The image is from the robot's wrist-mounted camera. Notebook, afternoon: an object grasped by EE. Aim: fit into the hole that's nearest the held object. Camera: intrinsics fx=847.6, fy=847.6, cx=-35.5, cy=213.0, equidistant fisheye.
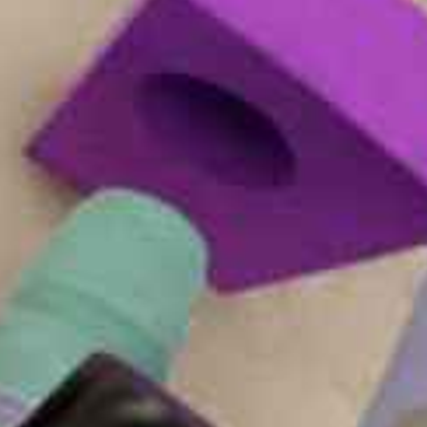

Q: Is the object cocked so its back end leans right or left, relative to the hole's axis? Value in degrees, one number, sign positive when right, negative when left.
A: 2

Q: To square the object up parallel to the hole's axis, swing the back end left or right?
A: left

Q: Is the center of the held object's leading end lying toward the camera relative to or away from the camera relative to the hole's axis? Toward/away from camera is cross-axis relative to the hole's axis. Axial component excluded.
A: away

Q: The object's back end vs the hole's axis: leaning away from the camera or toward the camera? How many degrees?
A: toward, 7°

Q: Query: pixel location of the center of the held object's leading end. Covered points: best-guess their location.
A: (151, 224)

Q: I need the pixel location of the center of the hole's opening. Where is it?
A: (212, 134)

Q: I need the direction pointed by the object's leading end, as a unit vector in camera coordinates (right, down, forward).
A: [0.52, -0.78, 0.36]

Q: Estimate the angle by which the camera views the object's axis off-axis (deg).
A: 63°

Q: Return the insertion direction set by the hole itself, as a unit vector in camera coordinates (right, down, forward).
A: [0.55, -0.80, 0.24]

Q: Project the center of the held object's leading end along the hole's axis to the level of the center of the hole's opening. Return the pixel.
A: (193, 152)
